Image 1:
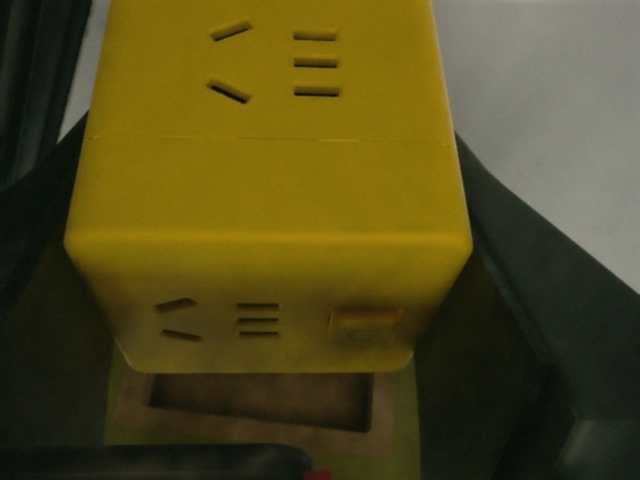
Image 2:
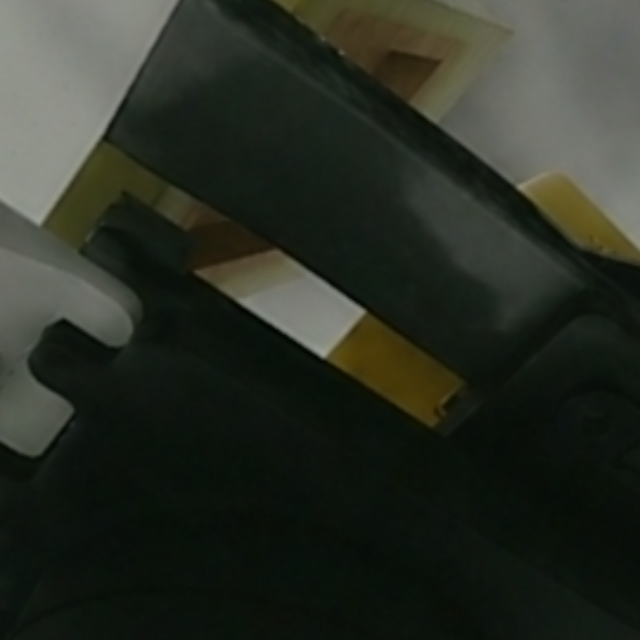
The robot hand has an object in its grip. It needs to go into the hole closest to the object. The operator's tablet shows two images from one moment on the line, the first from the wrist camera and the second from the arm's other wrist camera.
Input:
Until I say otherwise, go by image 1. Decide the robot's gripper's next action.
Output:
Roll the object 7° clockwise, as seen from its rear end. Then push it straight in.
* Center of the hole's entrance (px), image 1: x=270, y=315
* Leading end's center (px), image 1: x=271, y=258
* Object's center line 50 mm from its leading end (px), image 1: x=274, y=122
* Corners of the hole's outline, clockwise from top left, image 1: x=185, y=214, x=382, y=238, x=370, y=433, x=138, y=405
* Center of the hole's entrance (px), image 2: x=307, y=163
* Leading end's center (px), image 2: x=420, y=280
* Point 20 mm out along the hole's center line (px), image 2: x=370, y=228
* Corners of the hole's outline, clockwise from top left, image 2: x=336, y=38, x=443, y=60, x=287, y=246, x=147, y=283
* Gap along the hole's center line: 36 mm
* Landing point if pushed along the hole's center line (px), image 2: x=306, y=163
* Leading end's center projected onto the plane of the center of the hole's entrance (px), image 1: x=270, y=316
